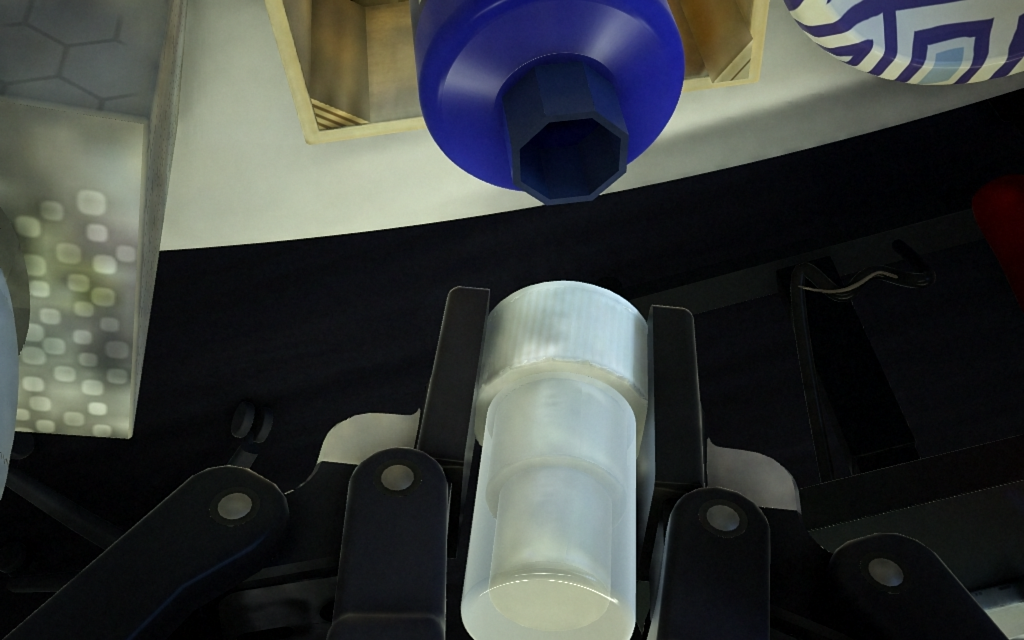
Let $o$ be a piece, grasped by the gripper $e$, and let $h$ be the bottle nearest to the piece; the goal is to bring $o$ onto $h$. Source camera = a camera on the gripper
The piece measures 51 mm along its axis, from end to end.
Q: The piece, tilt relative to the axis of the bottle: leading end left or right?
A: Right

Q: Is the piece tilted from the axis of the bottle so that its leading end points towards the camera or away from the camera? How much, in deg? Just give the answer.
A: Away, 11°

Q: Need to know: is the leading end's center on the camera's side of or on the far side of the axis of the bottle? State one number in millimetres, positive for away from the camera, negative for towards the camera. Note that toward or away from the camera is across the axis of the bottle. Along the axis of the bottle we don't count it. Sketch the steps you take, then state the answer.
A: Leading end at [566, 347], bottle at [569, 160]
Gap along the axis ≈ 34.9 mm
Pushed straight on, it lands at [537, 200]
Its miss has a component of 31.4 px away from the camera
Scale that way ≈ 4.11 px/mm
Offset = 31.4 / 4.11 = 7.6 mm
Answer: 7.6
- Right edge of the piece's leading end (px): [652, 339]
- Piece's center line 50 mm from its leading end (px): [547, 618]
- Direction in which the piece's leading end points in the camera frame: [0.09, -0.65, 0.75]
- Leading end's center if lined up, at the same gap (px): [604, 308]
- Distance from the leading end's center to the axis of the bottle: 10.5 mm
